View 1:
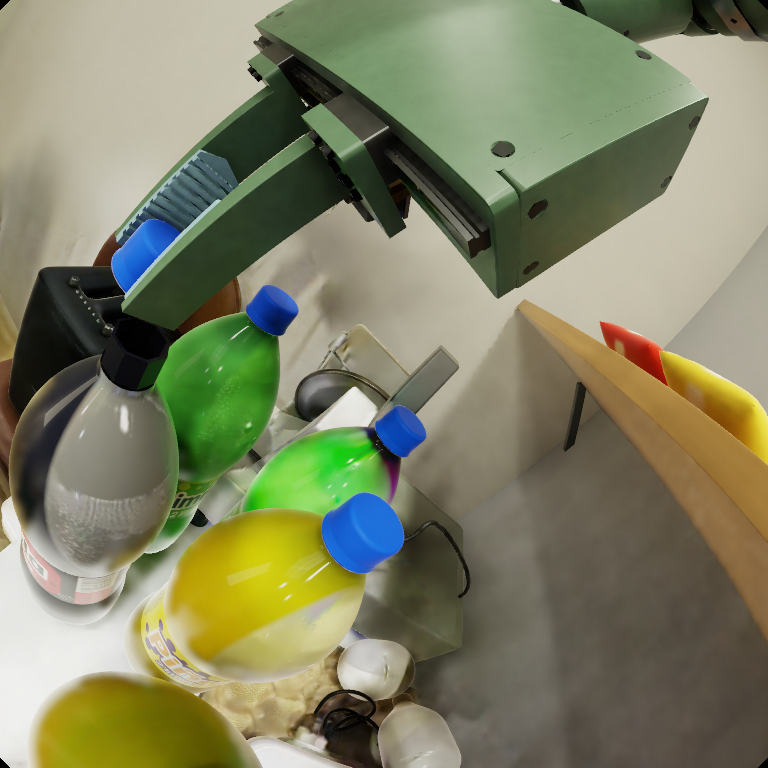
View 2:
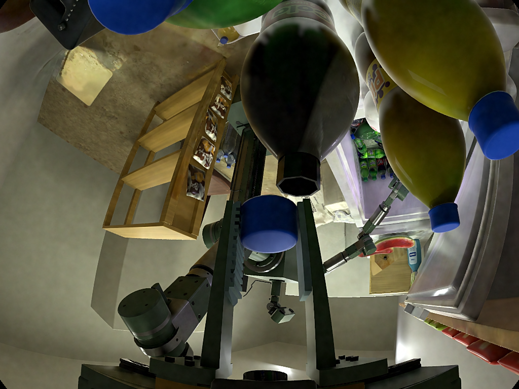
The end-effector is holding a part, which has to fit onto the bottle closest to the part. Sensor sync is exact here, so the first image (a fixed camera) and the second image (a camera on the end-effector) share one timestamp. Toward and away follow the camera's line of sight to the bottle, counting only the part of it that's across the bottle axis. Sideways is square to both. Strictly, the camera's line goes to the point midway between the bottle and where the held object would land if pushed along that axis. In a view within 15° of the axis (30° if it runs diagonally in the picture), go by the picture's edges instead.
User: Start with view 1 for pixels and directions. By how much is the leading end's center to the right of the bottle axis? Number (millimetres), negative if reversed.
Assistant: -9.1
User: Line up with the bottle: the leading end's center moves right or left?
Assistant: Right
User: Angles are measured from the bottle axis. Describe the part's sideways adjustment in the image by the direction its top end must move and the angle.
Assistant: Left, 13.7°
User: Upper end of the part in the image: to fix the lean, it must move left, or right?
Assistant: left
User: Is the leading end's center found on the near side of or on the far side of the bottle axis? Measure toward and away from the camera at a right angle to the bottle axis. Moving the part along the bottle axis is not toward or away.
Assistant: Far side
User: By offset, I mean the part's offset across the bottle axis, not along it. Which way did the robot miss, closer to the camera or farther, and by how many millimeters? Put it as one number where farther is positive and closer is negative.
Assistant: +12.4 mm
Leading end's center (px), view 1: (144, 279)
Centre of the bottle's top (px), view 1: (141, 338)
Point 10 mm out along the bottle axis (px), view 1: (151, 318)
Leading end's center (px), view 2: (268, 212)
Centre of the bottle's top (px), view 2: (298, 187)
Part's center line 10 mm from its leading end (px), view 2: (268, 228)
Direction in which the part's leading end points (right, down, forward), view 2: [0.01, -0.79, 0.62]
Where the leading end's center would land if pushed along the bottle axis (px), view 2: (271, 187)
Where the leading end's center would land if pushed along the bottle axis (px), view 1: (129, 310)
